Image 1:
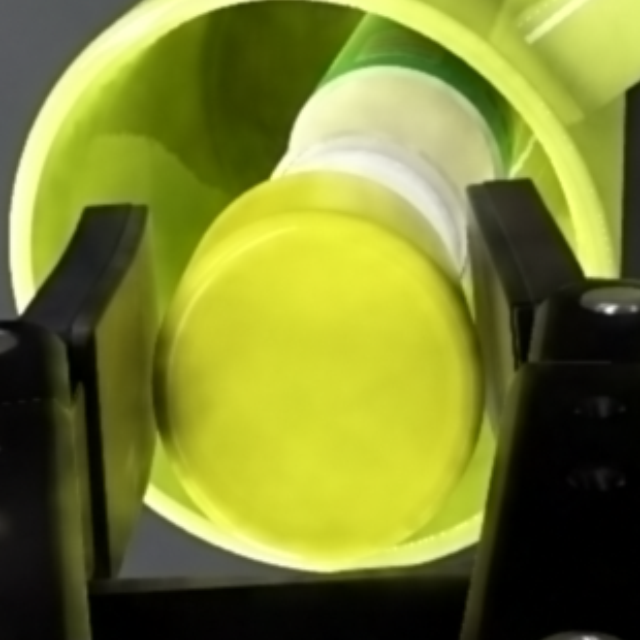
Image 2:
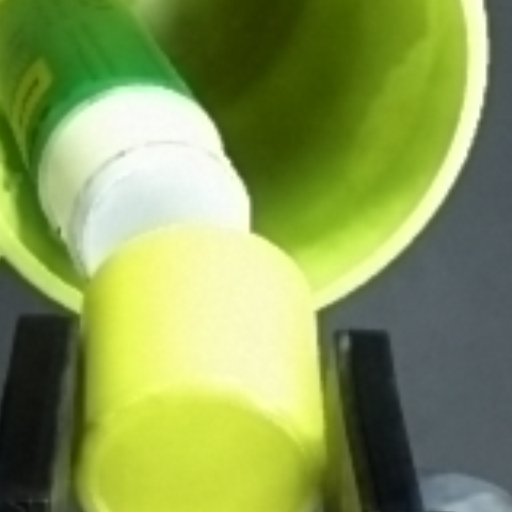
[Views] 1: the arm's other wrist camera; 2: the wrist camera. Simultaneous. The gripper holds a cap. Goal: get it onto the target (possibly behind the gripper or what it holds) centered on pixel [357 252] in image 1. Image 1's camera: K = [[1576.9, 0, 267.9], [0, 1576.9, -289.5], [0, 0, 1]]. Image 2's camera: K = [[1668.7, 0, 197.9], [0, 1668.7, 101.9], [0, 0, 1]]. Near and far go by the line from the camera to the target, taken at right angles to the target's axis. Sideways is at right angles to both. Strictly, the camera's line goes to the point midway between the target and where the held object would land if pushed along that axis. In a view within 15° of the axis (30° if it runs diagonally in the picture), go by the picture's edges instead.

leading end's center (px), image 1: (323, 316)
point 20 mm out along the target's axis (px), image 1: (322, 331)
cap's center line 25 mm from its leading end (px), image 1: (318, 375)
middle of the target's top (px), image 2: (167, 240)
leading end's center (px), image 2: (197, 315)
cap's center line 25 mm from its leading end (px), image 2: (198, 453)
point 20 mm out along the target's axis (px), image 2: (199, 302)
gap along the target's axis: 20.1 mm
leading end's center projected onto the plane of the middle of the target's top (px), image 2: (165, 252)
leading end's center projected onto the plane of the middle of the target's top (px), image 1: (358, 238)

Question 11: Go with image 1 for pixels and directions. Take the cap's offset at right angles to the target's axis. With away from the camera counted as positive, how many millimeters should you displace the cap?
1.7 mm

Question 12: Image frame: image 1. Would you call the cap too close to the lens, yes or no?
Yes

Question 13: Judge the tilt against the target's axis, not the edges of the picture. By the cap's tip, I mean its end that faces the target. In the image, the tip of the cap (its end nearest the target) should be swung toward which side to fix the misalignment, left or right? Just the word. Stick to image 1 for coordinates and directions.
right

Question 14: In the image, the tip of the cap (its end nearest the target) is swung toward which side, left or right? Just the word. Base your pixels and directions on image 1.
left

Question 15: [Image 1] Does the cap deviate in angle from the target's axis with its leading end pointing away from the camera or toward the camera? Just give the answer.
away

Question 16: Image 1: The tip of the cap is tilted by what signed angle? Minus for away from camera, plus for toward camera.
-18°

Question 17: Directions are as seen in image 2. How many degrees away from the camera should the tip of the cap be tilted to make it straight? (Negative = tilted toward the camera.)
7°
